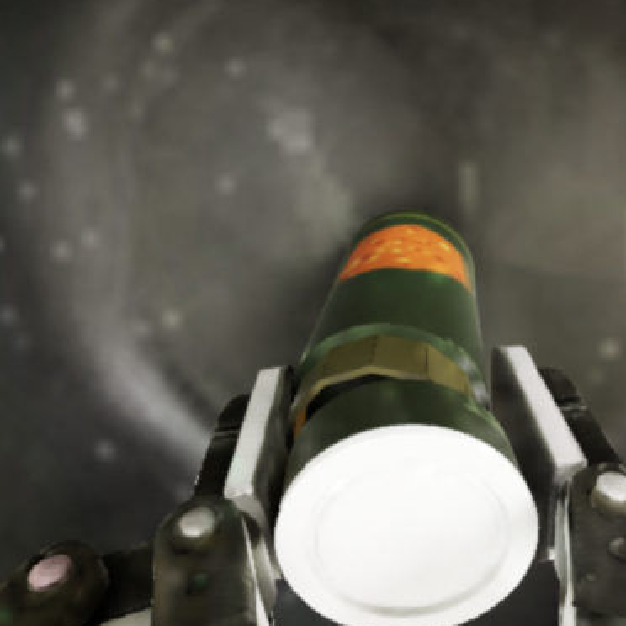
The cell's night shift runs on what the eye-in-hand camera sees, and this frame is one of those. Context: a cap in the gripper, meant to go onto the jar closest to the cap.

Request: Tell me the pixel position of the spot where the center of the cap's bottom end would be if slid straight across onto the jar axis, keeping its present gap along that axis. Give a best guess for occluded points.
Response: (379, 468)

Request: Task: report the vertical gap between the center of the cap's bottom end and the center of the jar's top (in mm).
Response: 4.3

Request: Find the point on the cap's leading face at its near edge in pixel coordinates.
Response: (413, 379)

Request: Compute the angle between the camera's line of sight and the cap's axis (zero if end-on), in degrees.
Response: 39

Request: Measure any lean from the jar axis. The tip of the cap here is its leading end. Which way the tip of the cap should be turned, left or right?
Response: It should be turned to the right.

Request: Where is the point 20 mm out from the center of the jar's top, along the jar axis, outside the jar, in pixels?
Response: (368, 541)

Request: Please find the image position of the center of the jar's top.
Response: (382, 451)

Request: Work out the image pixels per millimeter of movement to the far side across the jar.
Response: 4.3

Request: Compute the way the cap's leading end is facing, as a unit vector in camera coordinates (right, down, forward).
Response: [-0.03, -0.37, 0.93]

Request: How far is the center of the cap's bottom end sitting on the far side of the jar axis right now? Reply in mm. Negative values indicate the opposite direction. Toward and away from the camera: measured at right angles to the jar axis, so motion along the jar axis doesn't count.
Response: 1.9

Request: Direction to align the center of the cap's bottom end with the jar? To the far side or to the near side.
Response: Near side

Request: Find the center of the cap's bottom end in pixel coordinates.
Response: (400, 479)

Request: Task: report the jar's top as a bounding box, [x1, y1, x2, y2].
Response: [285, 367, 483, 524]

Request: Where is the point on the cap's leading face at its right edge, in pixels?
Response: (512, 486)

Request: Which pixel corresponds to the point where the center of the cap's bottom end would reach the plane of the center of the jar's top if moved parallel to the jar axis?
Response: (402, 462)

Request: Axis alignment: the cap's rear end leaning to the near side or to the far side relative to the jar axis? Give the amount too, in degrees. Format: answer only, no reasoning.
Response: 6 deg to the near side

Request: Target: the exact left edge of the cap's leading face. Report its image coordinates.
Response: (285, 472)
